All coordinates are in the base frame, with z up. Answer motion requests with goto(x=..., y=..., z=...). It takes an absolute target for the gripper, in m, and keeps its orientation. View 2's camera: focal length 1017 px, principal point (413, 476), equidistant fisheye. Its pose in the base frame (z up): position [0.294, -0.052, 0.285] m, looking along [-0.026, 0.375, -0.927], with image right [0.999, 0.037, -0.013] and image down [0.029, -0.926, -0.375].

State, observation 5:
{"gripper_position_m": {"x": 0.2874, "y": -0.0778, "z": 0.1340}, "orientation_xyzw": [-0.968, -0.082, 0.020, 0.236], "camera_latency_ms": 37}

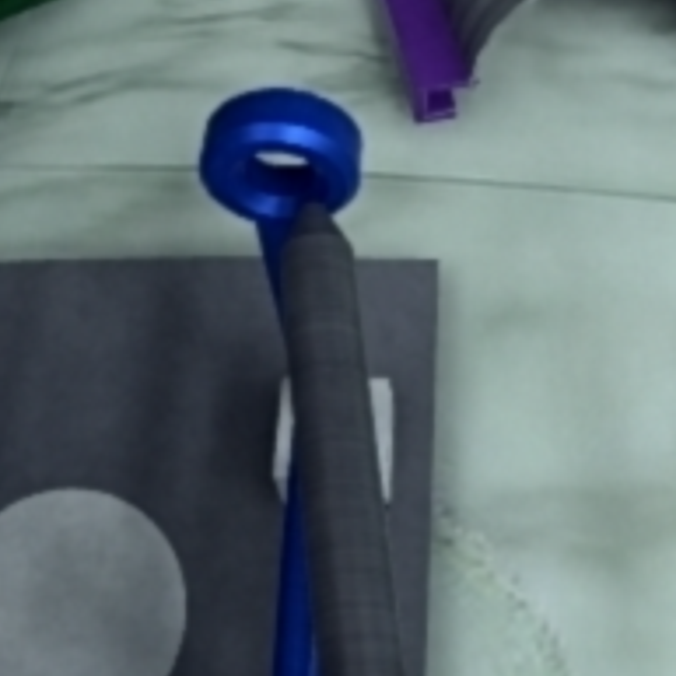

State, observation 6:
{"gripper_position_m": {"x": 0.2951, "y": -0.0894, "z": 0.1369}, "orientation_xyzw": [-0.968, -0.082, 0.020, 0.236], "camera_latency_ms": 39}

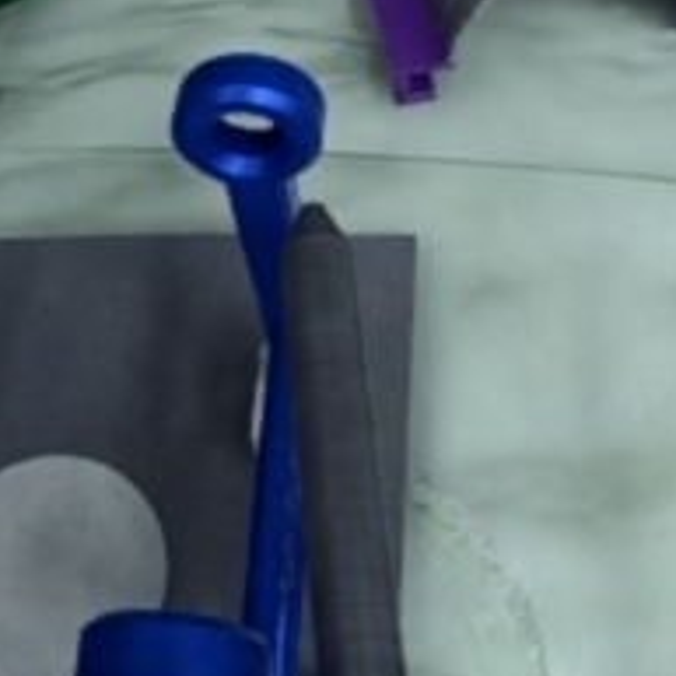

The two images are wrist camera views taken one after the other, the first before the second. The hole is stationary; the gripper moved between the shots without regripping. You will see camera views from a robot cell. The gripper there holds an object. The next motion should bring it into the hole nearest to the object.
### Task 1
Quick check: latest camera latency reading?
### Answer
39 ms
